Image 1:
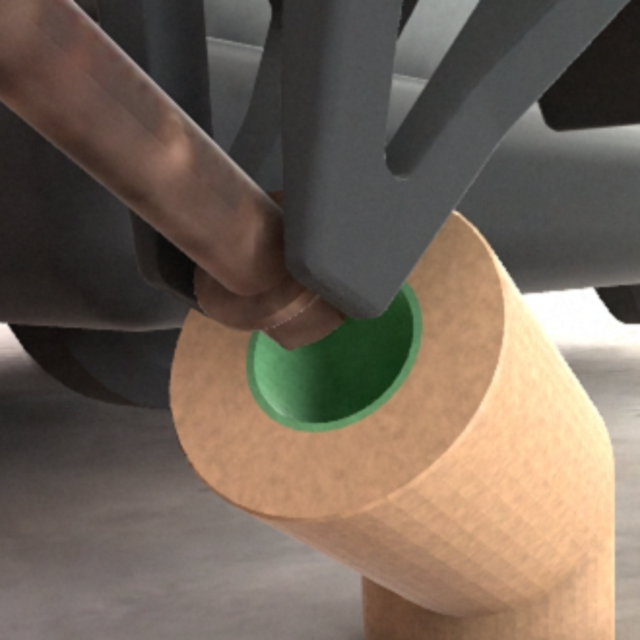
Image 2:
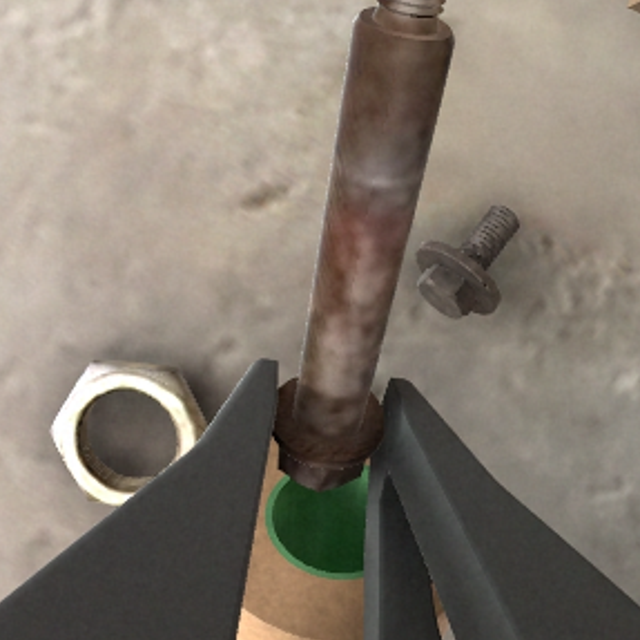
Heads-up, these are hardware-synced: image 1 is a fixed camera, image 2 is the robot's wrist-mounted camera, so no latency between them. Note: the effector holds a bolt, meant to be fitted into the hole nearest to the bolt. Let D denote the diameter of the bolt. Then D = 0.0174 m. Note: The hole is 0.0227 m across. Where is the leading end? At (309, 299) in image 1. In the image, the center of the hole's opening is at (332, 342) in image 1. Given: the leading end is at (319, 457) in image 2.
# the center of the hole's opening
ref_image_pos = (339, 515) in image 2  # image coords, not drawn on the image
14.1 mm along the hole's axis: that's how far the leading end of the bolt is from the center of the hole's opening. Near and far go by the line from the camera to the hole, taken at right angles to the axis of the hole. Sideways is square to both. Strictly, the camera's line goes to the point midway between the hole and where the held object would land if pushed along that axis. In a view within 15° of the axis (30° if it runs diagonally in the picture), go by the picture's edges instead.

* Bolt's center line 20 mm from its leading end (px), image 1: (205, 205)
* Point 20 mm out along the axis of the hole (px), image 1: (253, 269)
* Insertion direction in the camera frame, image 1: [0.24, 0.40, 0.88]
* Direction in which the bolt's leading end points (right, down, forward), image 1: [0.30, 0.43, 0.85]
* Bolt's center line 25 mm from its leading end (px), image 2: (343, 340)
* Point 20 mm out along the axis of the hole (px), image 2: (350, 437)
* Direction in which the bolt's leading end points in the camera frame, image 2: [-0.10, 0.63, 0.77]
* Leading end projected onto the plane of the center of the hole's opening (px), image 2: (314, 510)
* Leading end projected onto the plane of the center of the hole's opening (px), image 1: (360, 348)
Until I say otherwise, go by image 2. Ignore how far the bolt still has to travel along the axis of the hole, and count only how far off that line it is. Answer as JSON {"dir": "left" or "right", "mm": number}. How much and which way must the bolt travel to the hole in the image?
{"dir": "right", "mm": 4.3}
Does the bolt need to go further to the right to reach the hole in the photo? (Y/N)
Y
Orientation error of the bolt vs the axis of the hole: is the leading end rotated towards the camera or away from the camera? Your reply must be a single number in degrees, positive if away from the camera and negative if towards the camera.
1.3
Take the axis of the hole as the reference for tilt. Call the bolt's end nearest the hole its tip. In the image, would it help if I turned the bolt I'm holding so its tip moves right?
Yes
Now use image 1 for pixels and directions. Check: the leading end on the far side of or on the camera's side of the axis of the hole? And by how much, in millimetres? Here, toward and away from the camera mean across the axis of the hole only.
3.9 mm to the camera's side
